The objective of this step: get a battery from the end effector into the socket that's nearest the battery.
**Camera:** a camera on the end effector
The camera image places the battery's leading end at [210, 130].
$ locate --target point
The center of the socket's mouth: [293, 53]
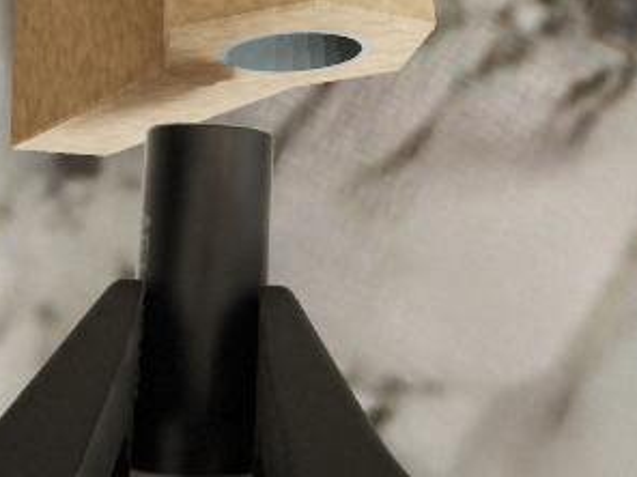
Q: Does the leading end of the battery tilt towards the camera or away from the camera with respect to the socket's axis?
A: Towards

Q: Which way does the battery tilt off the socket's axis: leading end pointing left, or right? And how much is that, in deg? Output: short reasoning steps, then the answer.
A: Leading end at [210, 130]
30 mm back along its center line: [194, 426]
If it were straight, that would be at [221, 429]
The difference has a component of 27.8 px left
At about 9.97 px/mm, that's 27.8 / 9.97 = 2.8 mm
Its back end leans asin(2.8 / 30) = 5° that way, so its leading end points right
Final answer: Right, 5°

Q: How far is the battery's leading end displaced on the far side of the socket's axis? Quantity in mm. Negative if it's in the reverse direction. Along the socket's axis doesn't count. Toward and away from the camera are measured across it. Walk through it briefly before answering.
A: Leading end at [210, 130], socket at [293, 53]
Gap along the axis ≈ 7.8 mm
Pushed straight in, it lands at [207, 62]
Its miss has a component of 3.9 px away from the camera
Scale that way ≈ 2.47 px/mm
Offset = 3.9 / 2.47 = 1.6 mm
Final answer: +1.6
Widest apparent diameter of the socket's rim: 138 px
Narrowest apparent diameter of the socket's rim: 39 px
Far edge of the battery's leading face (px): [213, 137]
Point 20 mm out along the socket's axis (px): [306, 237]
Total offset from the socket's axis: 9.8 mm
